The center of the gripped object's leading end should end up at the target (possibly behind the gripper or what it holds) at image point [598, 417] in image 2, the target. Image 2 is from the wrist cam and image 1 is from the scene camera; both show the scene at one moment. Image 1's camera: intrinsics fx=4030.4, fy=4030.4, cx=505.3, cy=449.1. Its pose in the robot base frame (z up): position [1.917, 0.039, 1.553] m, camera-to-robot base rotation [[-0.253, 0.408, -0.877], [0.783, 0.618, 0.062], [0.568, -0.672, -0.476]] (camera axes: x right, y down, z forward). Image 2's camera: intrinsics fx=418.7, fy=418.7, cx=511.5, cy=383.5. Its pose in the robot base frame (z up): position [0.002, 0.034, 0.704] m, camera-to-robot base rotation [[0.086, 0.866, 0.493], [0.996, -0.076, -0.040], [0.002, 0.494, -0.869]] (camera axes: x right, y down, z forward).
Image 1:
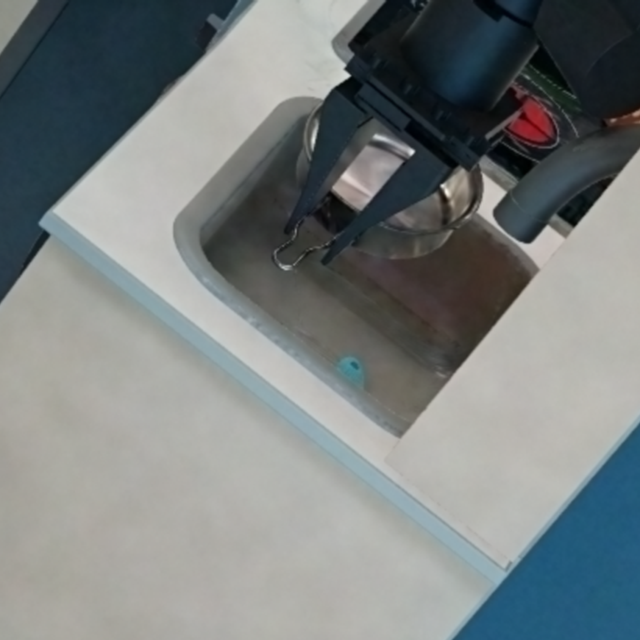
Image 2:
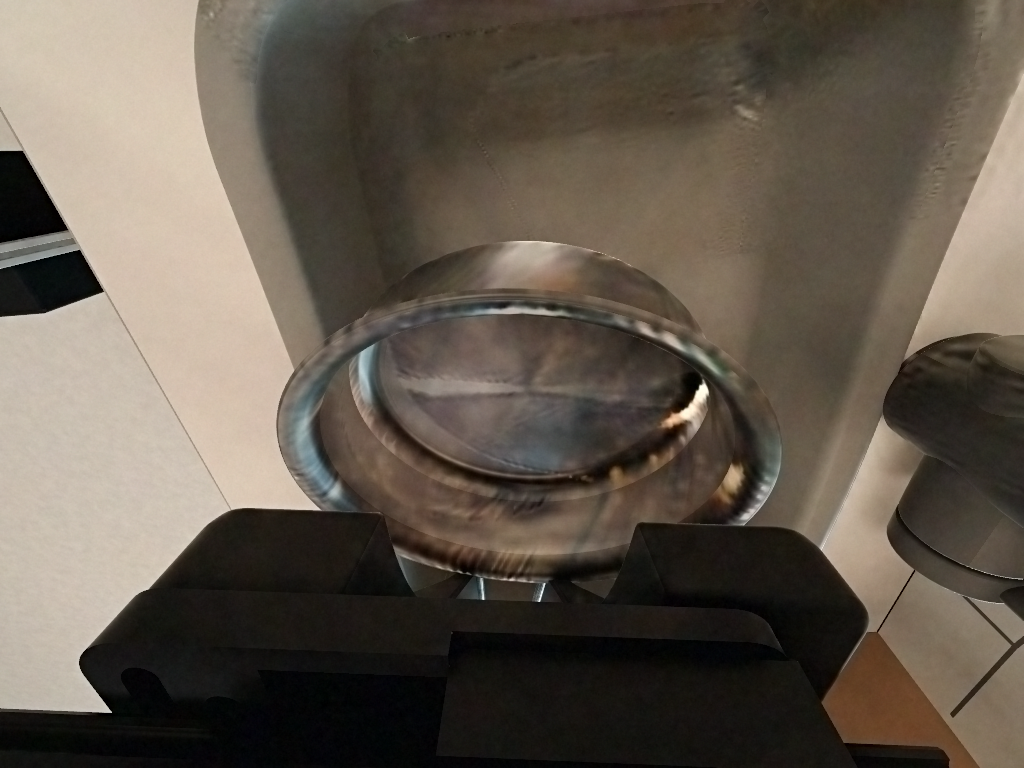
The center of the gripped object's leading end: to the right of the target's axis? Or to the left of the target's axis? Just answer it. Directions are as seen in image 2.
Left

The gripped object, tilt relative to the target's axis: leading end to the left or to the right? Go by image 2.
Right

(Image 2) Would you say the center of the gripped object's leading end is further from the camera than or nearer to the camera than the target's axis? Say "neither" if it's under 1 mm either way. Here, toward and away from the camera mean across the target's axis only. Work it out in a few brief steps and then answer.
Image 2: leading end at (526,390), target at (598,417)
Image 1: leading end at (372,200), target at (376,264)
Let g be the gap along the axis, d the offset away from image 2's camera, and s the offset to the right in image 2
s ≈ -18.7 mm
In image 2 it looks -11.9 mm out along the axis: 0.59 g + 0.8 d + 0.09 s = -11.9
In image 1 it looks 24.4 mm out along the axis: 0.89 g - 0.46 d + 0.07 s = 24.4
Solving: g = 16.1 mm, d = -24.7 mm
=> Nearer

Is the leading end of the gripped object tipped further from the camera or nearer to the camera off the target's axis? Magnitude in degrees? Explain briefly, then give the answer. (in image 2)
Leading end at (526,390)
30 mm back along its center line: (517,492)
If it were straight, that would be at (530,467)
The difference has a component of 26.1 px further from the camera
At about 3.73 px/mm, that's 26.1 / 3.73 = 7.0 mm
Its tail end leans asin(7.0 / 30) = 13° that way, so its leading end points nearer to the camera
=> Nearer, 13 degrees
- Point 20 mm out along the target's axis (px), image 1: (398,237)
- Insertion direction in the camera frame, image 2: [0.00, -0.49, 0.87]
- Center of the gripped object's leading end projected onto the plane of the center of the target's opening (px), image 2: (524,362)
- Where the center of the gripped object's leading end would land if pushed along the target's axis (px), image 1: (354,222)

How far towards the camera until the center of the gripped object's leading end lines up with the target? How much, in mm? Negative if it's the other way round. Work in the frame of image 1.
21.5

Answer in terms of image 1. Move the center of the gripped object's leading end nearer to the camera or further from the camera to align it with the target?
Nearer
